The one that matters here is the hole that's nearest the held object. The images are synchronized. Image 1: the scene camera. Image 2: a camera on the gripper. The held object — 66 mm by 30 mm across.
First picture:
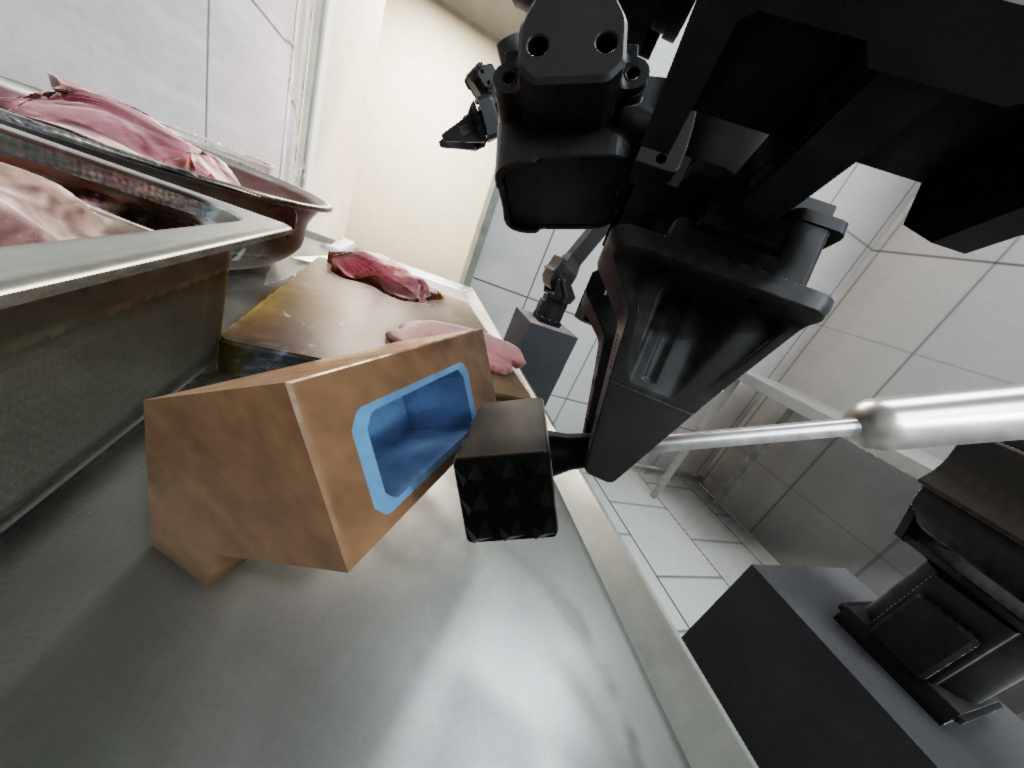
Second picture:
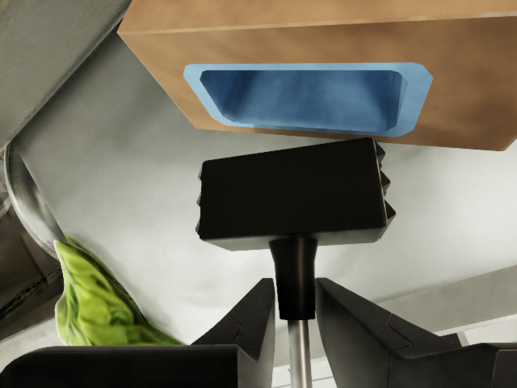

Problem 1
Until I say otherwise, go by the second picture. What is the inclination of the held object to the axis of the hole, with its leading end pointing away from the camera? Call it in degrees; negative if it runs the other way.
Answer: +1
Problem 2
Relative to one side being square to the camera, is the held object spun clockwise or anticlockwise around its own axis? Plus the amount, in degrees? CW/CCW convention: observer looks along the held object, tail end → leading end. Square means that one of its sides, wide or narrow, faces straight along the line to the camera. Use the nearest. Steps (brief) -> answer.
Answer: Across its leading end, its midline runs from (215, 174) to (372, 153)
Square to the camera, that would run from (211, 169) to (370, 159)
So it's rolled about 9° anticlockwise
Answer: anticlockwise, 9°
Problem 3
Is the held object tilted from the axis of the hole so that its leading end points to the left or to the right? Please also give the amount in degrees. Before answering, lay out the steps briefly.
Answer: Leading end at (288, 164)
50 mm back along its center line: (296, 302)
If it were straight, that would be at (257, 297)
The difference has a component of 38.7 px to the right
At about 3.01 px/mm, that's 38.7 / 3.01 = 12.9 mm
Its tail end leans asin(12.9 / 50) = 15° that way, so its leading end points to the left
Answer: left, 15°
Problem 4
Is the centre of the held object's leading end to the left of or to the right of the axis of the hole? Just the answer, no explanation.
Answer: right
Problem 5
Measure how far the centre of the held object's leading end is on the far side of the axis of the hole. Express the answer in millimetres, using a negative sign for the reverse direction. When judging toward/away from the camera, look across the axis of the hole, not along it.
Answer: +15.9
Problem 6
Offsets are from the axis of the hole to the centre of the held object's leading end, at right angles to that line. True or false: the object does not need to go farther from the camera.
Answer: True
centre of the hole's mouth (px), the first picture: (432, 422)
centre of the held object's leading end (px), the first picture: (474, 459)
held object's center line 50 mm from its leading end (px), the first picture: (601, 448)
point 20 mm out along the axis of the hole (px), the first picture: (476, 420)
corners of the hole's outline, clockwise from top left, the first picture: (363, 415), (461, 367), (473, 426), (389, 505)
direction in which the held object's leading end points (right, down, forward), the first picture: [-0.99, 0.11, 0.08]
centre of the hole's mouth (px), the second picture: (296, 102)
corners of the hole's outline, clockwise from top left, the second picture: (193, 70), (411, 70), (394, 133), (226, 122)
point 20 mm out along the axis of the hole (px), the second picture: (284, 152)
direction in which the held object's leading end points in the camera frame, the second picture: [-0.02, -0.95, 0.32]
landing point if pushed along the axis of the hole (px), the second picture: (297, 127)
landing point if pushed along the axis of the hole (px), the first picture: (438, 460)
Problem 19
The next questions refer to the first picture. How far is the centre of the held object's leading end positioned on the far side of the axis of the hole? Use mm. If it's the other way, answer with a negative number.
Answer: +4.3
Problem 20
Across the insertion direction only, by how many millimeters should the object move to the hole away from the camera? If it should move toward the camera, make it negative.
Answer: -4.3 mm
